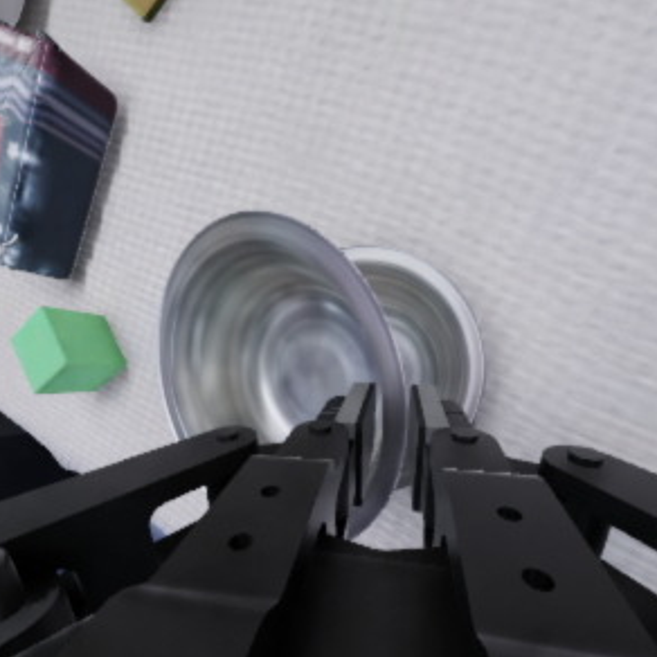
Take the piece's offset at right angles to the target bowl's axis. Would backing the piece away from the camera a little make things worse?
Yes

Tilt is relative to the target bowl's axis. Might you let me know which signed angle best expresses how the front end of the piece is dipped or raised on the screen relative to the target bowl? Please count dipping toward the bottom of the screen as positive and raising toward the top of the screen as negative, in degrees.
-8°

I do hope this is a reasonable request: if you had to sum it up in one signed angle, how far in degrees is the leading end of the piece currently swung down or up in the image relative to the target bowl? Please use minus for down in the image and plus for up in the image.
+8°

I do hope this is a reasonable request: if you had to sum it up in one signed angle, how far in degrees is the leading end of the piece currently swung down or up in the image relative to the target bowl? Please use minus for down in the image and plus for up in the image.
+8°

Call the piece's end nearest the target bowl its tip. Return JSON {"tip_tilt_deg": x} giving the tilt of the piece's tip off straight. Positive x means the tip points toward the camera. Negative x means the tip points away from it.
{"tip_tilt_deg": 16}

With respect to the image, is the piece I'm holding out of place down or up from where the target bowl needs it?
down
